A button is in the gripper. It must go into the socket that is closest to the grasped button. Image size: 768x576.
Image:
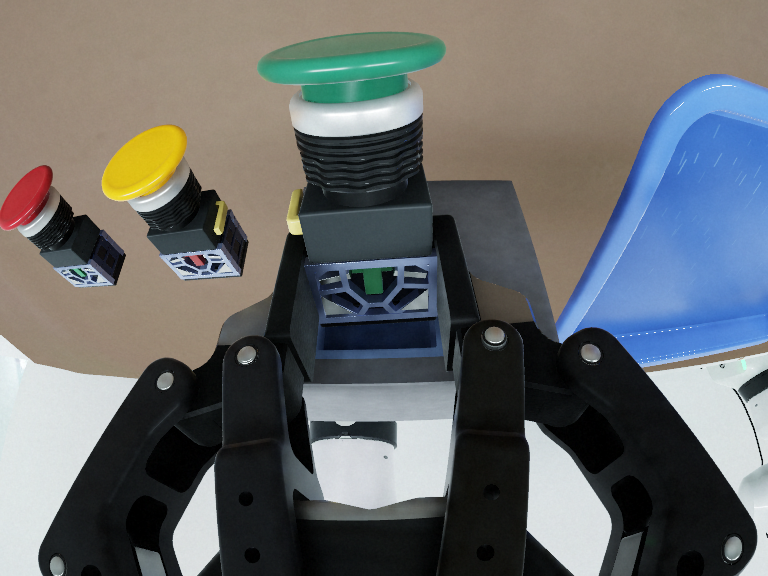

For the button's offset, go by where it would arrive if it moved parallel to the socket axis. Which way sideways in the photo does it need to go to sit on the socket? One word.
left
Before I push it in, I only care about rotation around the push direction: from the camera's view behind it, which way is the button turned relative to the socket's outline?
Counterclockwise
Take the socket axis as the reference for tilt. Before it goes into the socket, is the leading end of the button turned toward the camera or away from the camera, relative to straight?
toward
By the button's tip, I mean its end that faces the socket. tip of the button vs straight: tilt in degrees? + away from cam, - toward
-10.8°
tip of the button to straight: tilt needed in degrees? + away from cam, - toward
+10.8°
